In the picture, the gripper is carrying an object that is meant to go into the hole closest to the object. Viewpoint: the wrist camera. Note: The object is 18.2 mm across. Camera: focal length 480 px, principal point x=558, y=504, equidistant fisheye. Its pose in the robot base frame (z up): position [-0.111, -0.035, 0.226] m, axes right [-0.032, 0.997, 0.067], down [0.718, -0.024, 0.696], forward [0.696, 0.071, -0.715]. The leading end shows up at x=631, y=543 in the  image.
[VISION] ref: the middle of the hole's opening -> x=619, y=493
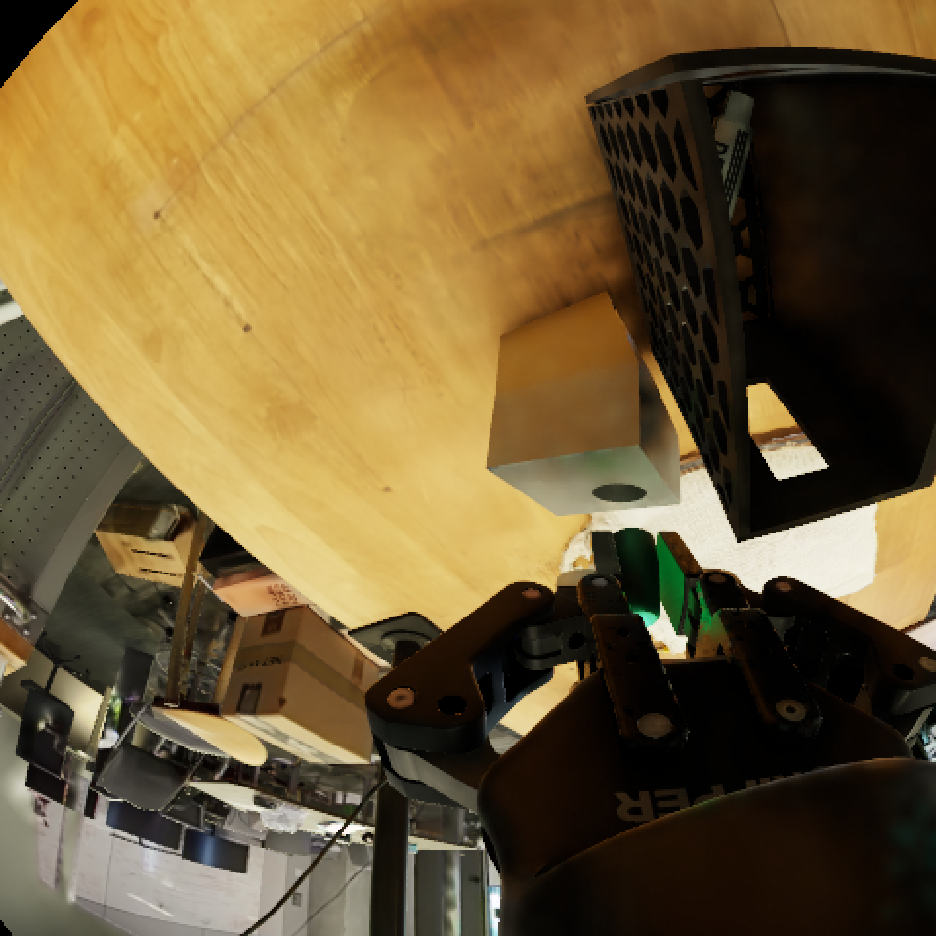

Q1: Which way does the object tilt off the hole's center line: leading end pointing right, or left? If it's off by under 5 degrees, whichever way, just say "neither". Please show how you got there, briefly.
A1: Leading end at x=631, y=543
20 mm back along its center line: x=633, y=586
If it were straight, that would be at x=629, y=596
The difference has a component of 3.4 px right
At about 2.81 px/mm, that's 3.4 / 2.81 = 1.2 mm
Its tail end leans asin(1.2 / 20) = 3° that way, so its leading end points left
Answer: neither

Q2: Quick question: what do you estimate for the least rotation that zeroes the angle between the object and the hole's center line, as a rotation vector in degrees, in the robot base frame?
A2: [0, 26, 3]

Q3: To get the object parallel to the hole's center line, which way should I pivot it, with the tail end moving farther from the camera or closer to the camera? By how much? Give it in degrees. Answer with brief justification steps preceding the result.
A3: If it were straight, the object would be seen about 75° from end-on
It's seen about 49° from end-on
Its tail end leans 75 - 49 = 26° closer to the camera, so its leading end points farther from the camera
Answer: Farther, 26 degrees

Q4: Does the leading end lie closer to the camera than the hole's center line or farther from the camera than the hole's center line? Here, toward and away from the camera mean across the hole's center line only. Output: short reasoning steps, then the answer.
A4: Leading end at x=631, y=543, hole at x=619, y=493
Gap along the axis ≈ 22.7 mm
Pushed straight in, it lands at x=632, y=486
Its miss has a component of 7.2 px closer to the camera
Scale that way ≈ 0.91 px/mm
Offset = 7.2 / 0.91 = 7.9 mm
Answer: Closer

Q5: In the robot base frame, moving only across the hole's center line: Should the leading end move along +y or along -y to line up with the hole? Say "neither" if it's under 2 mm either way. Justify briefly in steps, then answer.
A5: Move right ≈ -5.0 mm, along [-0.12, 0.98, 0.18]
Move farther from the camera ≈ 7.9 mm, along [0.89, 0.18, -0.43]
y: -5.0 × 0.98 + 7.9 × 0.18 = -3.5 mm
Answer: -y

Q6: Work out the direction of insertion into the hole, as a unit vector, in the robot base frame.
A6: [-0.45, 0.11, -0.89]

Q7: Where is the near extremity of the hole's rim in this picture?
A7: x=619, y=483

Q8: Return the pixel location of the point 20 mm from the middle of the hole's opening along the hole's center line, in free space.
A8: x=618, y=541

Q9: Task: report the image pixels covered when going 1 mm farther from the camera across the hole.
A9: 0.9

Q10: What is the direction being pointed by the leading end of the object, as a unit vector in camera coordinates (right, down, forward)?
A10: [0.05, -0.70, 0.71]

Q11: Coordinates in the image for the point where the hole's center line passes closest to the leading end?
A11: x=617, y=548
